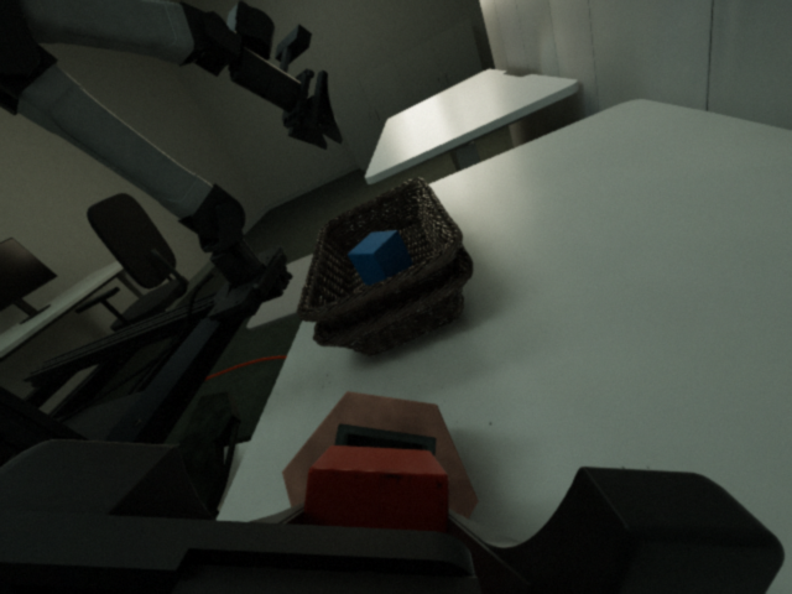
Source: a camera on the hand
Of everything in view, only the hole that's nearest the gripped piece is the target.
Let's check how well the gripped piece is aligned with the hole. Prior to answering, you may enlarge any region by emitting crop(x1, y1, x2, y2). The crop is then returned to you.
crop(270, 354, 510, 594)
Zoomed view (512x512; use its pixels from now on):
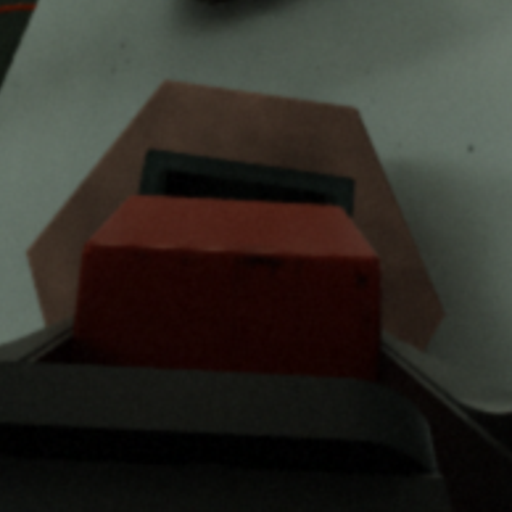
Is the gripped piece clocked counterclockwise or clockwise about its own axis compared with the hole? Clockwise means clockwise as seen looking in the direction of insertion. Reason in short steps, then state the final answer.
Across its leading end, its midline runs from (116, 316) to (340, 327)
Matched to the hole, that would run from (118, 305) to (339, 338)
So it's rolled about 5° counterclockwise
Answer: Counterclockwise
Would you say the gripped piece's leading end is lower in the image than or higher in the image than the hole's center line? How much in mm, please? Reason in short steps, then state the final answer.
Leading end at (228, 321), hole at (234, 283)
Gap along the axis ≈ 35.5 mm
Pushed straight in, it lands at (230, 293)
Its miss has a component of 9.9 px toward the bottom of the picture
Scale that way ≈ 4.22 px/mm
Offset = 9.9 / 4.22 = 2.3 mm
Answer: Lower, 2.3 mm
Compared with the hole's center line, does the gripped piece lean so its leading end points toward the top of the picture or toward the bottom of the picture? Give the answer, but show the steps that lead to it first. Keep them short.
Leading end at (228, 321)
20 mm back along its center line: (226, 355)
If it were straight, that would be at (227, 343)
The difference has a component of 12.2 px toward the bottom of the picture
At about 5.96 px/mm, that's 12.2 / 5.96 = 2.0 mm
Its back end leans asin(2.0 / 20) = 6° that way, so its leading end points toward the top of the picture
Answer: Up
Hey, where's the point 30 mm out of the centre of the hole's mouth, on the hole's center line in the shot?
(233, 304)
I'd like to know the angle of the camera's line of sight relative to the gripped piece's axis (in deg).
16°
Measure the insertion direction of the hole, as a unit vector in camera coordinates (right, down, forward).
[-0.04, 0.36, 0.93]
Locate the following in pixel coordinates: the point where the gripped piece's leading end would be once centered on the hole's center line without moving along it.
(233, 309)
